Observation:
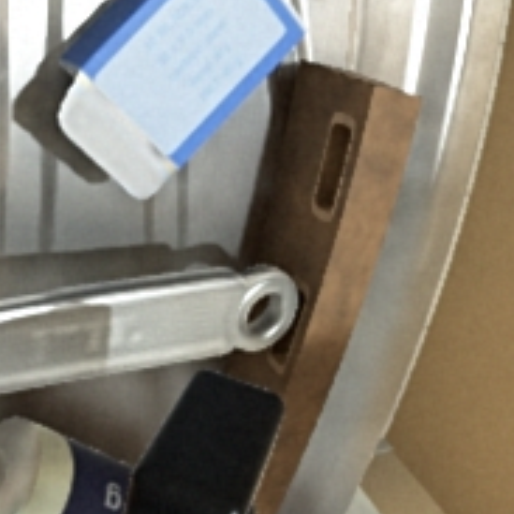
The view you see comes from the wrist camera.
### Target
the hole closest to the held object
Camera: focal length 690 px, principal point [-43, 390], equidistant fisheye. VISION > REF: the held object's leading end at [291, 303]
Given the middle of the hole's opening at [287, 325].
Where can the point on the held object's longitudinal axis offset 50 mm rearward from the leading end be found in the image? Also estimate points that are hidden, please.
[167, 322]
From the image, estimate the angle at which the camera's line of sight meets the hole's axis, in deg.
52°
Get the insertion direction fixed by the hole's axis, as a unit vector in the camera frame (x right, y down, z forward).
[0.98, -0.06, 0.18]
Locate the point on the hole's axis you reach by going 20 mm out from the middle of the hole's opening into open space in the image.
[241, 326]
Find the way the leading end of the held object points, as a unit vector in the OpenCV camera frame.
[0.97, -0.17, 0.19]
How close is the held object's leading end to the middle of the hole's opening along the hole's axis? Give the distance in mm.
2 mm
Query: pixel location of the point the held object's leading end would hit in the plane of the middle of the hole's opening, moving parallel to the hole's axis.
[295, 303]
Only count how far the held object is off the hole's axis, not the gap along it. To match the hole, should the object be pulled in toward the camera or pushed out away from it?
Pushed out
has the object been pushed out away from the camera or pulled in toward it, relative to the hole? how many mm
pulled in toward the camera, 5 mm
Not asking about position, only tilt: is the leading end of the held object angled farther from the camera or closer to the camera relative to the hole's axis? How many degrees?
farther, 2°
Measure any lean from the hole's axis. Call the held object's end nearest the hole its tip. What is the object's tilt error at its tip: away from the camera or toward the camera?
The tip is off by 2° away from the camera.
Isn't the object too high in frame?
Yes
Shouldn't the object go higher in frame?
No
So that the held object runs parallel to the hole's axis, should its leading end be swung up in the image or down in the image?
down
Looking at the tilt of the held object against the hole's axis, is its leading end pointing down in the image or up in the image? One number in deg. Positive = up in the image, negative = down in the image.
+7
